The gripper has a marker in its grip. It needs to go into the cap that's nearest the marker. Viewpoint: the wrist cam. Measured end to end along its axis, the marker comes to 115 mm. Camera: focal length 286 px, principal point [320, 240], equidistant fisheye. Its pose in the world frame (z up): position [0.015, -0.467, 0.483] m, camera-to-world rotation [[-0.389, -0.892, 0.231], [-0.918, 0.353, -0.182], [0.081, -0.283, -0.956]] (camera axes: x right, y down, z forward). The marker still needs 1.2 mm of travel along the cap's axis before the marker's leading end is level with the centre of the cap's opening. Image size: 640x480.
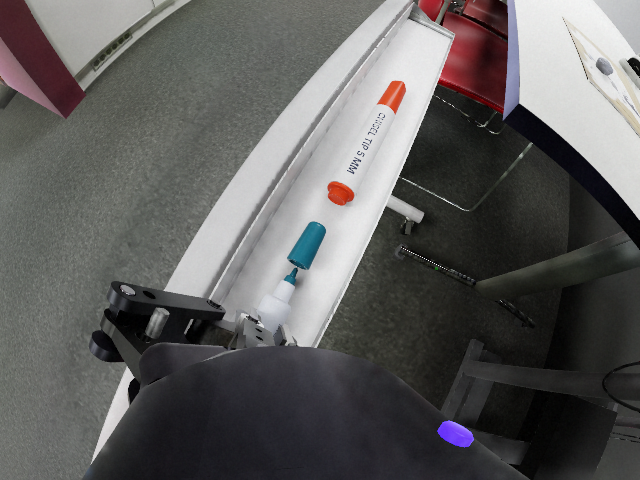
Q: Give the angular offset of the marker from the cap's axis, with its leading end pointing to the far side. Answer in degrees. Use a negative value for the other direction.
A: 2
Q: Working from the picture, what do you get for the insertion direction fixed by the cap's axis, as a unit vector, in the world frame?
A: [0.64, -0.77, 0.01]
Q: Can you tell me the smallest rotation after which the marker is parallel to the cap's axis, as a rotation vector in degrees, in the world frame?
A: [-2, -2, 0]
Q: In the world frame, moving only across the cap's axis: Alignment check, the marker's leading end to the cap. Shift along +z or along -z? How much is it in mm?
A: Hard to tell from this view: somewhere between 6.0 mm -z and 8.0 mm +z. A closer look or another angle would help.
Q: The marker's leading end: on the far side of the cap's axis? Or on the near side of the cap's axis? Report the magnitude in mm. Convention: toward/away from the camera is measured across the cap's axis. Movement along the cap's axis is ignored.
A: Unclear from this view: probably between 10.0 mm to the near side and 6.0 mm to the far side. I'd look again from closer, or from another side.
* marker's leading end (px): [297, 266]
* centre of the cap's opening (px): [297, 264]
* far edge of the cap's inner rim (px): [296, 265]
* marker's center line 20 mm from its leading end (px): [282, 294]
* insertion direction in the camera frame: [0.45, -0.85, 0.28]
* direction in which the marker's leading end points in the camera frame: [0.45, -0.84, 0.32]
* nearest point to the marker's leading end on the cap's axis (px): [296, 266]
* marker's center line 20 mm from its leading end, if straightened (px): [282, 294]
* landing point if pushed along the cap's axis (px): [298, 265]
